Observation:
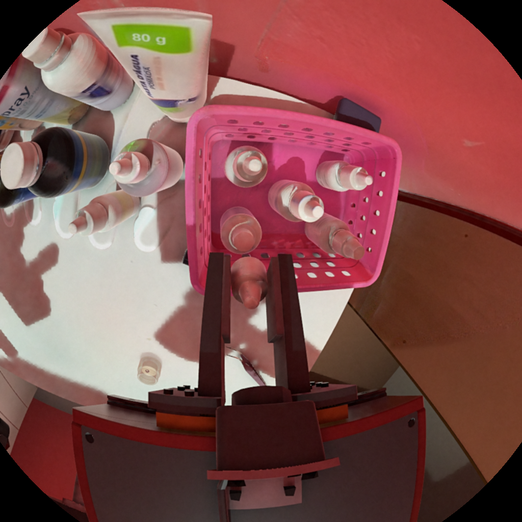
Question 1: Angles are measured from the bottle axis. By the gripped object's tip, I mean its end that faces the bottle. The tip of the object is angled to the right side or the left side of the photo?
It is angled to the right side.

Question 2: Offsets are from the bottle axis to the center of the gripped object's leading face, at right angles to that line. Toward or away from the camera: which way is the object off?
Away from the camera

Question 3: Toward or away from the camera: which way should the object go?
Toward the camera

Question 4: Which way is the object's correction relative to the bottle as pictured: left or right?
Right

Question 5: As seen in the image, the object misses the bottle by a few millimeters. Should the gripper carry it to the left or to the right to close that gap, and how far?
To the right, 3.4 mm
